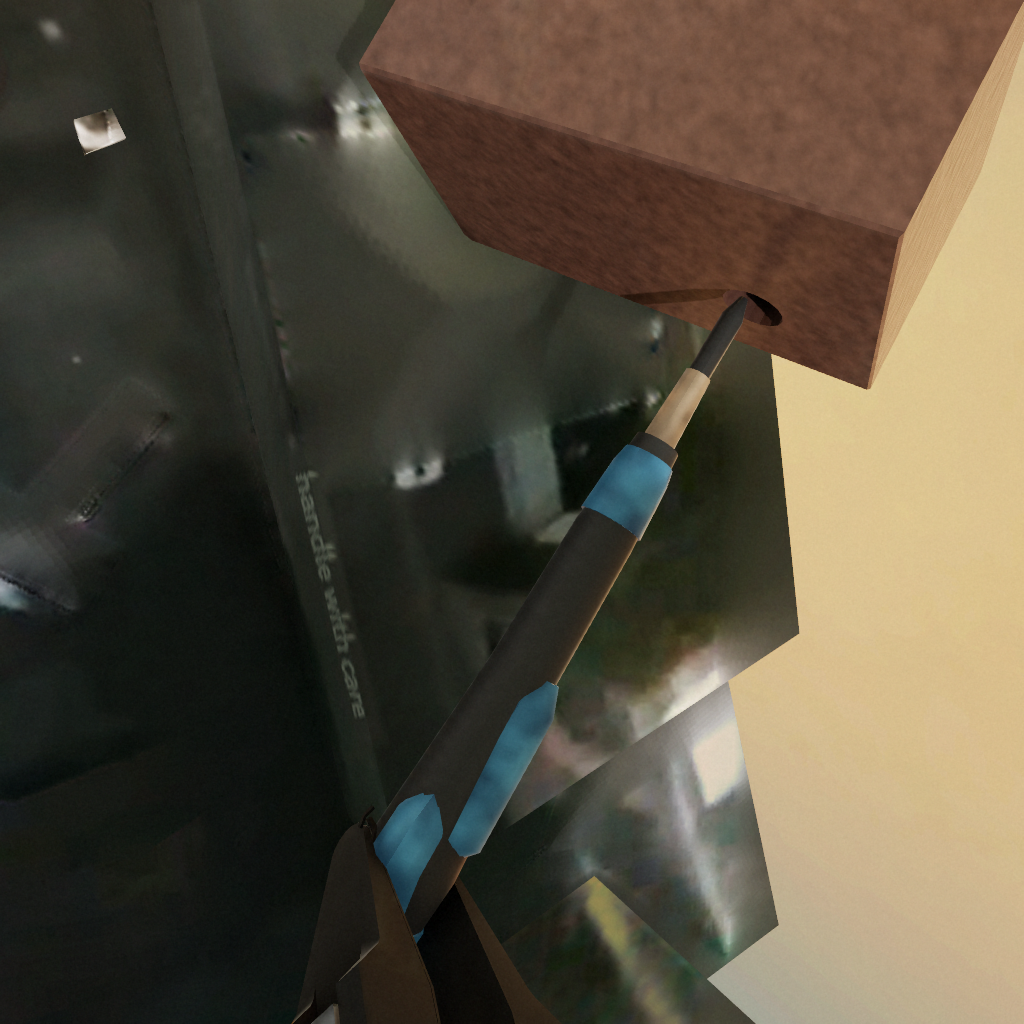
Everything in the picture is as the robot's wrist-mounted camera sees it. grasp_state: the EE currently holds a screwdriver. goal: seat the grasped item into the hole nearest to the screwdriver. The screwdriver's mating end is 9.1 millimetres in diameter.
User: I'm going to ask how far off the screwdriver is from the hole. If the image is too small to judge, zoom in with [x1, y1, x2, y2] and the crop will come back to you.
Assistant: [580, 200, 860, 480]
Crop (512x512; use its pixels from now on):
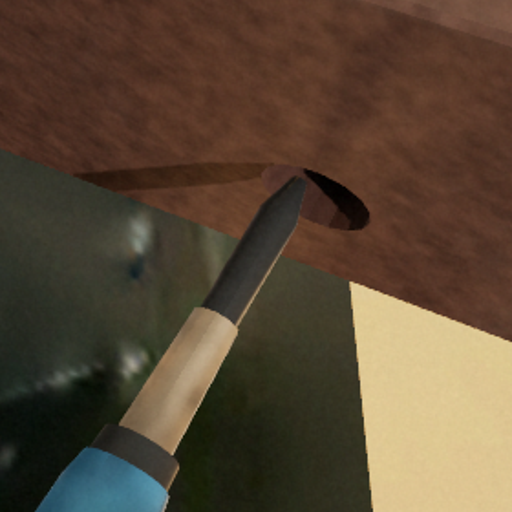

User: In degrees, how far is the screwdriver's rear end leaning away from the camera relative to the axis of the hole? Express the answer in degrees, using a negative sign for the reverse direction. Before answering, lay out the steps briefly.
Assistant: If it were straight, the screwdriver would be seen about 67° from end-on
It's seen about 67° from end-on
Its rear end leans 67 - 67 = 0°
Final answer: 0

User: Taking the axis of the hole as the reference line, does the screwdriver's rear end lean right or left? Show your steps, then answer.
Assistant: Leading end at (299, 180)
30 mm back along its center line: (141, 446)
If it were straight, that would be at (154, 454)
The difference has a component of 15.2 px left
At about 10.72 px/mm, that's 15.2 / 10.72 = 1.4 mm
Its rear end leans asin(1.4 / 30) = 3° that way, so its leading end points right
Final answer: Left

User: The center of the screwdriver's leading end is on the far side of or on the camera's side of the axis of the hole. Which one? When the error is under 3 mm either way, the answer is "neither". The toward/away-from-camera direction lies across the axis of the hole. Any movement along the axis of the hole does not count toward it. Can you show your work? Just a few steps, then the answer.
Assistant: Leading end at (299, 180), hole at (315, 198)
Gap along the axis ≈ 1.7 mm
Pushed straight in, it lands at (307, 165)
Its miss has a component of 26.2 px towards the camera
Scale that way ≈ 4.2 px/mm
Offset = 26.2 / 4.2 = 6.2 mm
Final answer: Camera's side

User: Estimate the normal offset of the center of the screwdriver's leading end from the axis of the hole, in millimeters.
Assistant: 6.6 mm
